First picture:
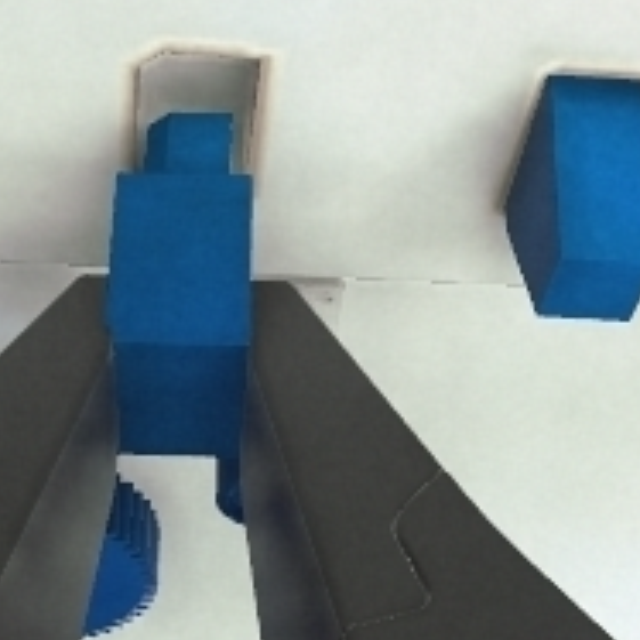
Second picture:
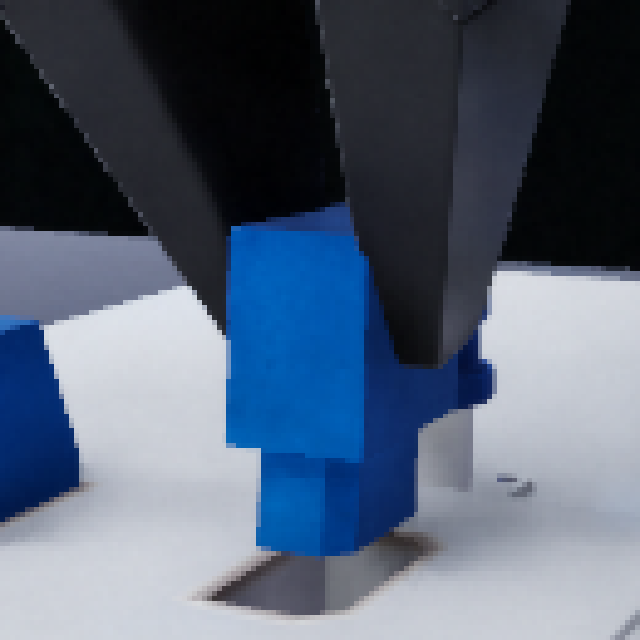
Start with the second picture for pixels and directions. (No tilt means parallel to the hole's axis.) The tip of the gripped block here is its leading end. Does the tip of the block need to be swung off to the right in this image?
Yes.
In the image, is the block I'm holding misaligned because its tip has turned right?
No
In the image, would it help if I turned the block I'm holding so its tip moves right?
Yes
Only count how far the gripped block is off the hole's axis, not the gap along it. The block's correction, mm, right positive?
-1.5 mm
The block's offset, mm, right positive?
1.5 mm
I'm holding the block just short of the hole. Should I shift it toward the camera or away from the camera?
I should shift it toward the camera.
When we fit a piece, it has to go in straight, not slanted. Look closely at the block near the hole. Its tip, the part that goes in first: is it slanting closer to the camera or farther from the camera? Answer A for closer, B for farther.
A
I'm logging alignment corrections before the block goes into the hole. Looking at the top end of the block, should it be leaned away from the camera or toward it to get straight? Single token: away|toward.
toward
